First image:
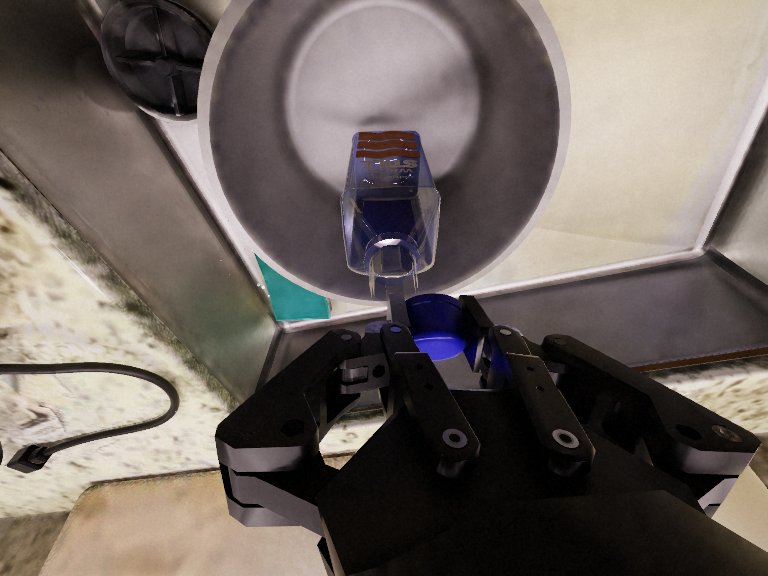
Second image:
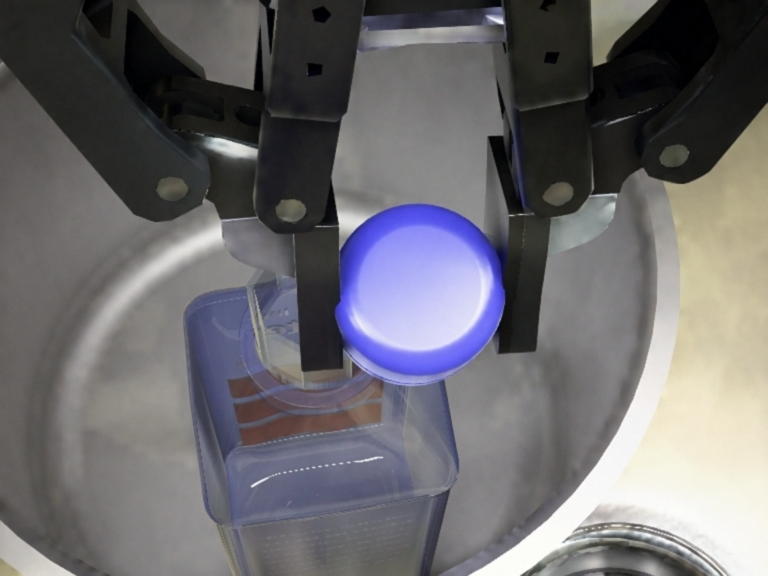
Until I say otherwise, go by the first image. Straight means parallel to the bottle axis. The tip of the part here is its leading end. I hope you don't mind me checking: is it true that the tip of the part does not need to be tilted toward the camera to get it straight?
Yes
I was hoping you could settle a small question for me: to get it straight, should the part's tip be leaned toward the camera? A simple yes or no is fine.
No
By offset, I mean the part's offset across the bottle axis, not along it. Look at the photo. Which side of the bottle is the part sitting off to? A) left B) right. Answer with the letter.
B
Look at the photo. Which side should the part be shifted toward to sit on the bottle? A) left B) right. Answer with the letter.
A
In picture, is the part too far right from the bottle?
Yes
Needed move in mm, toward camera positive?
11.0 mm
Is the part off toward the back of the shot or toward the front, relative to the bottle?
Toward the back
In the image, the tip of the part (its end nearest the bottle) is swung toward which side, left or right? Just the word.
right
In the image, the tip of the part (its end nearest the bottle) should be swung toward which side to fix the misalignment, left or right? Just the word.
left
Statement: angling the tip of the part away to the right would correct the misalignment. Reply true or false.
false
